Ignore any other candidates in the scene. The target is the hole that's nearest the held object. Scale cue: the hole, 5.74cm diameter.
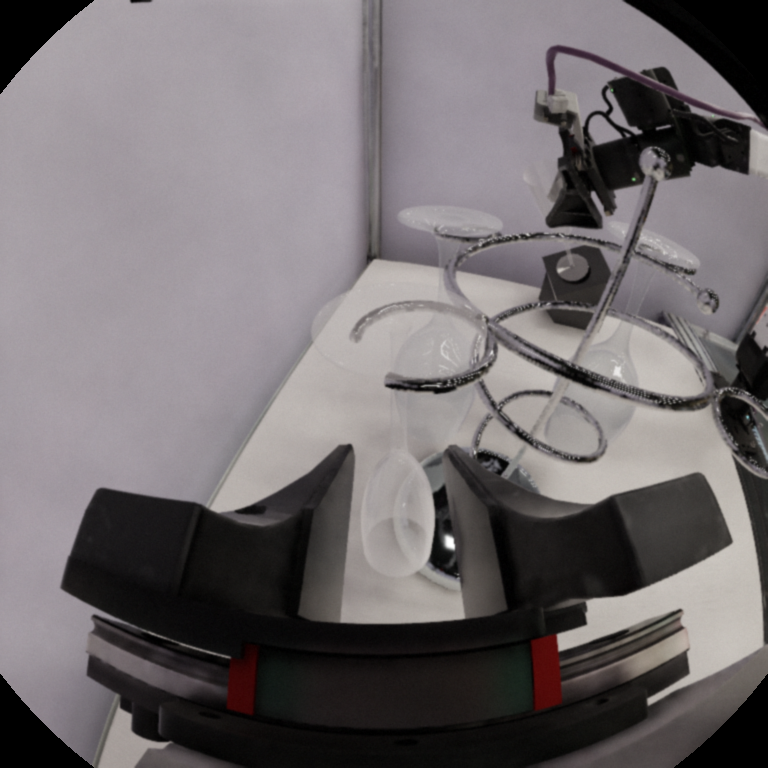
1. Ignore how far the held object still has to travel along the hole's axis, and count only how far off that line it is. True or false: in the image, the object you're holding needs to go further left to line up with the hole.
False
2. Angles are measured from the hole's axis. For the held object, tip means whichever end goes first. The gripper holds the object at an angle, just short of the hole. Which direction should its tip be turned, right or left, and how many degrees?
Left, 2 degrees
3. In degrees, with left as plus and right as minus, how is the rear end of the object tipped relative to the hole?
+2°
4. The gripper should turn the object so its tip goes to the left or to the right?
So the tip goes to the left.
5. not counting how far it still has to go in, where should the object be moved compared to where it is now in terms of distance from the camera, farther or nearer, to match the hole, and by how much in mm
nearer, 4.5 mm
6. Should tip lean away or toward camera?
toward
